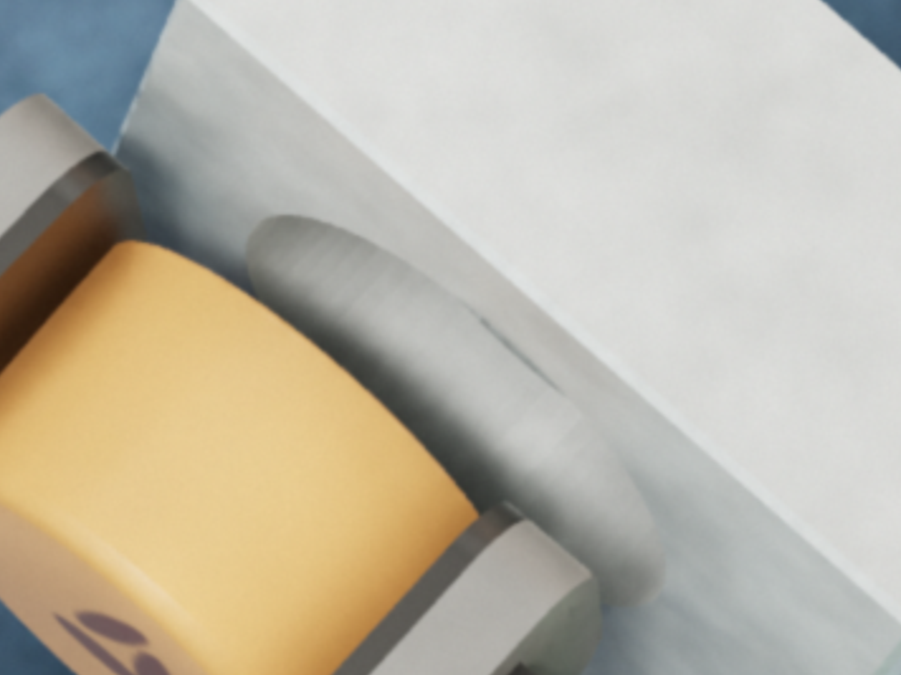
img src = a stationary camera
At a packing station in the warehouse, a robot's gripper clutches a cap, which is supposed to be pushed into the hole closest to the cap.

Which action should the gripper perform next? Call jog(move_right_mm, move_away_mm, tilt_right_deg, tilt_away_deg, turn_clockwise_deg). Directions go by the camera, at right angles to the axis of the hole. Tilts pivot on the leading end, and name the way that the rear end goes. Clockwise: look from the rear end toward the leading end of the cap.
jog(5.9, 0.5, -1, -5, 0)
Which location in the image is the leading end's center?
(310, 418)
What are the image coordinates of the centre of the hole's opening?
(454, 412)
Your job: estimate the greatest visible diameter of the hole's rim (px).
547
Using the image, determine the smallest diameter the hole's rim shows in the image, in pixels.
176
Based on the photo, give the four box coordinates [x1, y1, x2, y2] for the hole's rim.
[245, 216, 666, 606]
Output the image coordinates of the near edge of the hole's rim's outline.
(517, 346)
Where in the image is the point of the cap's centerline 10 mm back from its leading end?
(197, 544)
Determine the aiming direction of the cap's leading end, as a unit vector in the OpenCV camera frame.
[0.65, -0.73, 0.20]
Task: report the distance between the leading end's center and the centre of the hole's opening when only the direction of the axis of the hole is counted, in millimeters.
6
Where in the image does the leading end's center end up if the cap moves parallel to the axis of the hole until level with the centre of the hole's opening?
(381, 341)
